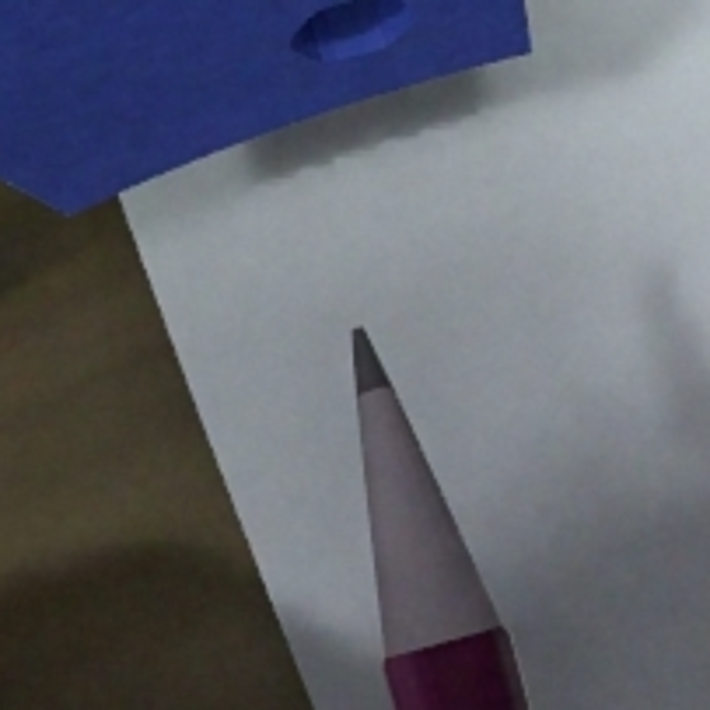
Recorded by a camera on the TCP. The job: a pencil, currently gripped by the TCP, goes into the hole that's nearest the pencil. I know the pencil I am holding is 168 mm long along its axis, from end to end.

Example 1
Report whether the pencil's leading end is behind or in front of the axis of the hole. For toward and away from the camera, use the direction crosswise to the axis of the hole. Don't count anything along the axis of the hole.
in front
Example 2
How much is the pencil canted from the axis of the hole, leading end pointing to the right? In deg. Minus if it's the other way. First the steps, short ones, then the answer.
Leading end at (357, 329)
20 mm back along its center line: (439, 625)
If it were straight, that would be at (441, 625)
The difference has a component of 1.8 px to the left
At about 16.1 px/mm, that's 1.8 / 16.1 = 0.1 mm
Its rear end leans asin(0.1 / 20) = 0° that way
Final answer: 0
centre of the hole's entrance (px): (353, 29)
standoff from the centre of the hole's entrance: 26.2 mm
